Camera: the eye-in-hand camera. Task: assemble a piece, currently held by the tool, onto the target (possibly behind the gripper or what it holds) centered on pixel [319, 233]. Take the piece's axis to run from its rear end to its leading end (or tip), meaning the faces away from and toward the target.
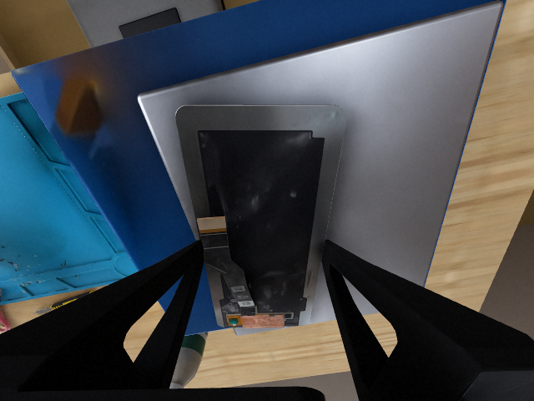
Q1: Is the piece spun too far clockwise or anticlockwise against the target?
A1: clockwise

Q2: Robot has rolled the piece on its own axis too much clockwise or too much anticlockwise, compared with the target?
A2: clockwise

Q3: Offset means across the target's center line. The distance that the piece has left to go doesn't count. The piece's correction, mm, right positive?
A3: 36.0 mm

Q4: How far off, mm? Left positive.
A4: 36.0 mm

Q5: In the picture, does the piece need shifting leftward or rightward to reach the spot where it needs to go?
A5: It needs shifting rightward.
